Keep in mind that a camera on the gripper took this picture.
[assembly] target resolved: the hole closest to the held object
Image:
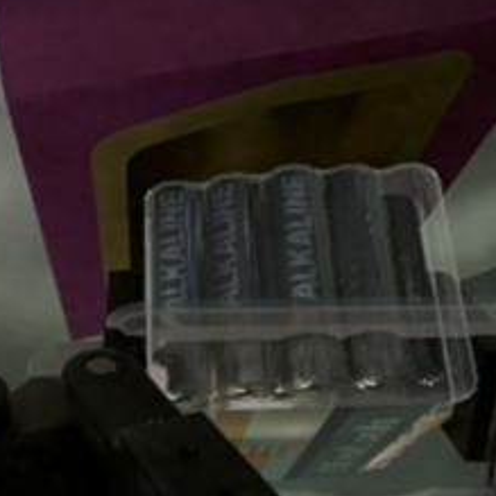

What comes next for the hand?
Tilt the held object's tail end 11 degrees right and 6 degrees away from the camera, pivoting on its leading end. Then push it straight in.
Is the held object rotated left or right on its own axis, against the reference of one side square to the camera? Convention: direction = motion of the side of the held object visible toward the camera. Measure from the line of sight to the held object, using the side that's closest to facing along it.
right
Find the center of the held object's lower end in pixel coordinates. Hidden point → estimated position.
[273, 245]
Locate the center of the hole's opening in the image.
[259, 197]
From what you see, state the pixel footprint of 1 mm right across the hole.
4.5
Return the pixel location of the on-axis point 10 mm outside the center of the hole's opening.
[271, 237]
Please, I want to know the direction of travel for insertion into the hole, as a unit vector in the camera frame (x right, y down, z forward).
[-0.24, -0.91, 0.34]
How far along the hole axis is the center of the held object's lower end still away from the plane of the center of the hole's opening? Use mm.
12.4 mm
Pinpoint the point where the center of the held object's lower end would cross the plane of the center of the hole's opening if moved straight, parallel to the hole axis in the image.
[257, 196]
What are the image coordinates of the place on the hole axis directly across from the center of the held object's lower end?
[274, 246]
